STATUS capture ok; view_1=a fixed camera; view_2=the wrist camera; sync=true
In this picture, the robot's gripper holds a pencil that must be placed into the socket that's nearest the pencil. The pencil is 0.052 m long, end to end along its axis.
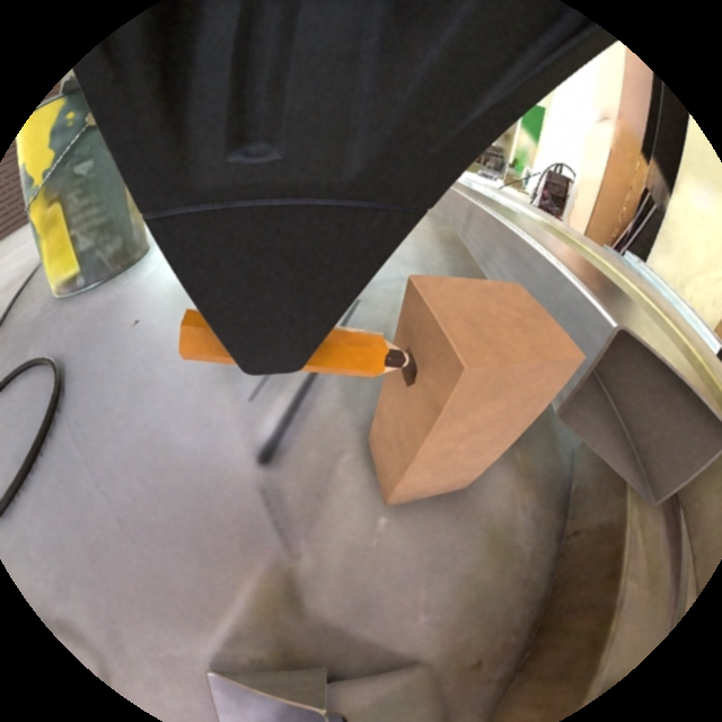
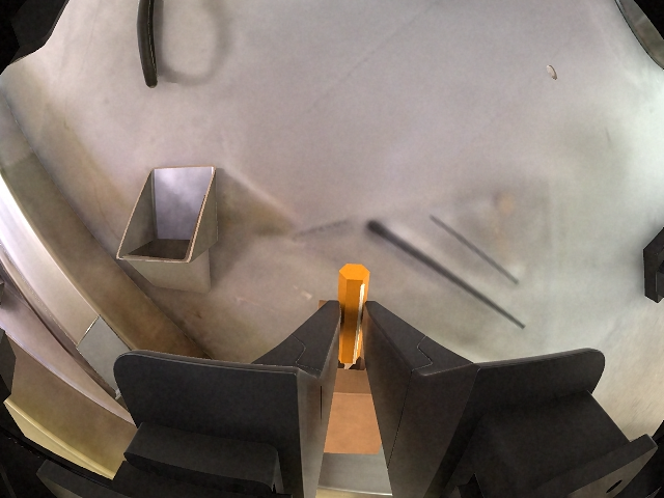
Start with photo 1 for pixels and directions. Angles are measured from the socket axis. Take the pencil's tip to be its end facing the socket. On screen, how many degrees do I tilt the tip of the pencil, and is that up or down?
8°, up
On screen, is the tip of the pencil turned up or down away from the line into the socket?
down
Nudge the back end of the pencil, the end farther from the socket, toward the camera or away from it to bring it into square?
Away from it
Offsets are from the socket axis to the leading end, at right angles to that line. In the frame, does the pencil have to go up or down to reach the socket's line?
It has to go down in the frame.
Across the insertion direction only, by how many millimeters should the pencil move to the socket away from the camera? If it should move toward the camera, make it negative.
+9.0 mm
